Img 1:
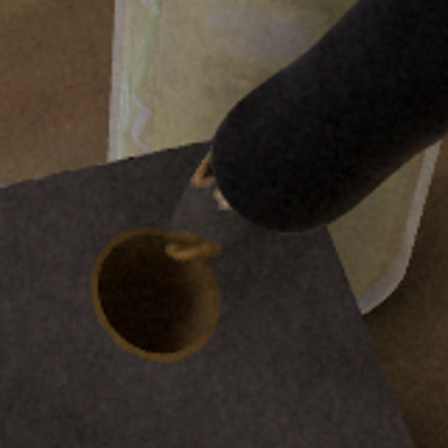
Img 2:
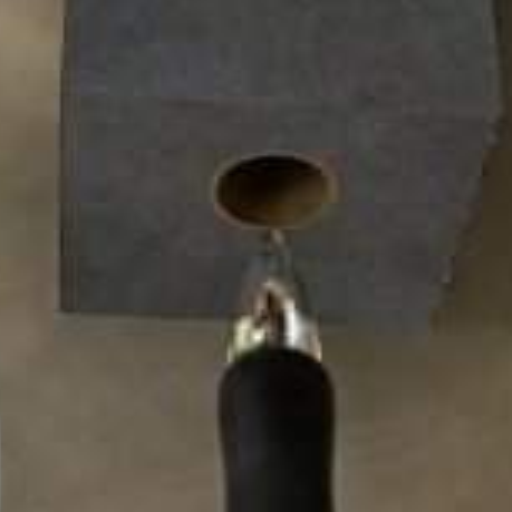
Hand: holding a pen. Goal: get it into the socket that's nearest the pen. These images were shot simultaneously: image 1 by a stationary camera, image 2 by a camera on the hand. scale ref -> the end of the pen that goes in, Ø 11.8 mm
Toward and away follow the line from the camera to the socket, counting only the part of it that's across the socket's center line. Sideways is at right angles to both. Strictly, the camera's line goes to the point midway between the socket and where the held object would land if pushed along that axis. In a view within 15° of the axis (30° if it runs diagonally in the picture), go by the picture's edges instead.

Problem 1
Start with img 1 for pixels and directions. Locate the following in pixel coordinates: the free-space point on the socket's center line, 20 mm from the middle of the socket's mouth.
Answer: (255, 237)

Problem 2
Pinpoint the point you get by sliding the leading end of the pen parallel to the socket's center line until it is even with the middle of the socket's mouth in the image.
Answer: (141, 269)

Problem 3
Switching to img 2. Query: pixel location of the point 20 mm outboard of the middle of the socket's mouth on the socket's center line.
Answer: (276, 345)

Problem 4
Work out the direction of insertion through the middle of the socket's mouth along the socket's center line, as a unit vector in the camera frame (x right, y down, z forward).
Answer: [-0.02, -0.86, 0.50]

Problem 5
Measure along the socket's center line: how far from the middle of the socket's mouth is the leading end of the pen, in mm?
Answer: 8.2 mm

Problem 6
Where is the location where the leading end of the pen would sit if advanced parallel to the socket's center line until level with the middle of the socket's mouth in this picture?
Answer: (269, 176)

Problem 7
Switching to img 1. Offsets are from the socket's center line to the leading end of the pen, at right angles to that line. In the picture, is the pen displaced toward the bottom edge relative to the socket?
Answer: No

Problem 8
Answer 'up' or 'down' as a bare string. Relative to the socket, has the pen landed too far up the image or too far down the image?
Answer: up

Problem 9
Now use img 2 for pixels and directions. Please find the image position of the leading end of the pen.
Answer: (271, 237)

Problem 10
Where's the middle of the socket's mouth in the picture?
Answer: (273, 192)

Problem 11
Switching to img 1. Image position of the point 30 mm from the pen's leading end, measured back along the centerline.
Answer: (351, 109)

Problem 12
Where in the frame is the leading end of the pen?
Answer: (176, 247)

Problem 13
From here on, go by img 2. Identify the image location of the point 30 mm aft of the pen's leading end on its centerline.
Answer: (278, 477)

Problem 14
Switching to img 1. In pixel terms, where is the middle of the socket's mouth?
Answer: (155, 293)

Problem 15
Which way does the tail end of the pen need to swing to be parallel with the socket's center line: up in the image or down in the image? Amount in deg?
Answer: Down, 3 degrees
